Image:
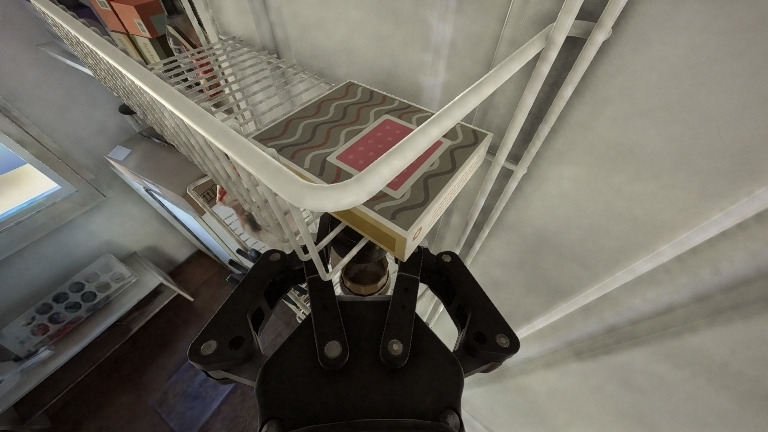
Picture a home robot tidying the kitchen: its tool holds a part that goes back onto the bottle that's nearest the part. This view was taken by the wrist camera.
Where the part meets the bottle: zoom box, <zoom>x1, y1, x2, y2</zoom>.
<zoom>300, 190, 420, 310</zoom>
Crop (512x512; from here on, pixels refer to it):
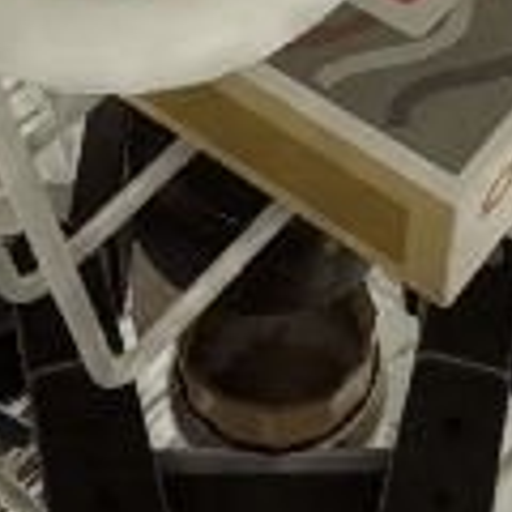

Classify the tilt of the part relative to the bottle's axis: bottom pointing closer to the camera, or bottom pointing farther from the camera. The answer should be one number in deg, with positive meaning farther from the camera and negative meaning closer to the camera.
1

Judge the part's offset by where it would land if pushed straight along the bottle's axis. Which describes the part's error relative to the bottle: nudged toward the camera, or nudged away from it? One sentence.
It's nudged away from the camera.

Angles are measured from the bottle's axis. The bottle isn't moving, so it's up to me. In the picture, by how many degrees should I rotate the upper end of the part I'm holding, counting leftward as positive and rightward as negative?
4°

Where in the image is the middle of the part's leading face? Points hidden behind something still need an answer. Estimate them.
[263, 197]

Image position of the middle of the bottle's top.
[274, 317]

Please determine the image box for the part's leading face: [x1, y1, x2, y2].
[130, 94, 393, 317]

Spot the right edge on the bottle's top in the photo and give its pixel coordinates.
[376, 307]

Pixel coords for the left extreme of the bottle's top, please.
[170, 327]

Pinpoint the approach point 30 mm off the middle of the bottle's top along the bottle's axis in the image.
[267, 232]

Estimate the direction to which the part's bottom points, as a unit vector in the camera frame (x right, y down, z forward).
[-0.10, 0.61, 0.78]

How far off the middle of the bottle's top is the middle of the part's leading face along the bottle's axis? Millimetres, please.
33 mm

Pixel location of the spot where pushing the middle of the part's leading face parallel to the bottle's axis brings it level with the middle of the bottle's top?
[271, 293]
